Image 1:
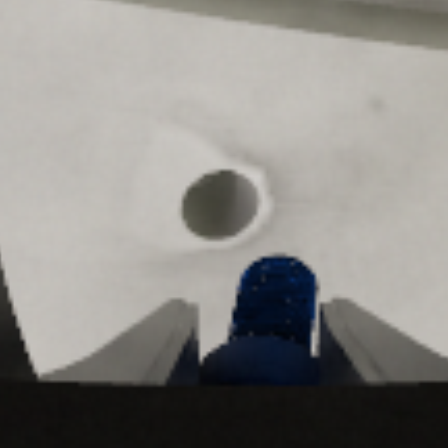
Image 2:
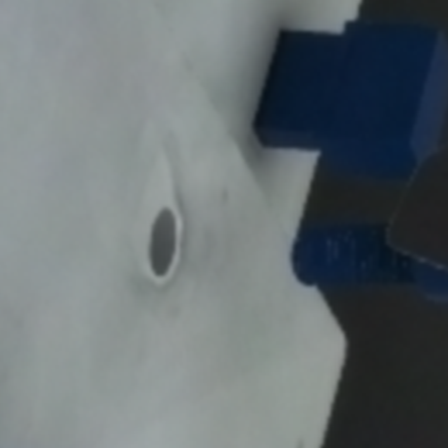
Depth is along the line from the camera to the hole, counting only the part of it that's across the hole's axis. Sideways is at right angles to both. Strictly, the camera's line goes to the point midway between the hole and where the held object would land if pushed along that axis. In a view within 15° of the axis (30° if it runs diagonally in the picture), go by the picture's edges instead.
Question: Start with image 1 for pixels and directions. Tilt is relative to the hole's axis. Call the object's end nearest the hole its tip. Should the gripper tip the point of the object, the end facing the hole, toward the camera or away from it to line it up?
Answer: Toward the camera
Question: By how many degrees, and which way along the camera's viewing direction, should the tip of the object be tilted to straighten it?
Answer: 8° toward the camera
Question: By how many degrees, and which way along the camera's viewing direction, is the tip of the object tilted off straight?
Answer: 8° away from the camera
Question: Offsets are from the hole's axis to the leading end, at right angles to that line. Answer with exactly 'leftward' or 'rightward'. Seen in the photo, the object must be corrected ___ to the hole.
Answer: leftward
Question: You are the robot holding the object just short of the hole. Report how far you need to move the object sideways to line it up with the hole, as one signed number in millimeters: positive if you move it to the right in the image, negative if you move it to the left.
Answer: -2 mm
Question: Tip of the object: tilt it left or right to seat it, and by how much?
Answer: Left by 17°
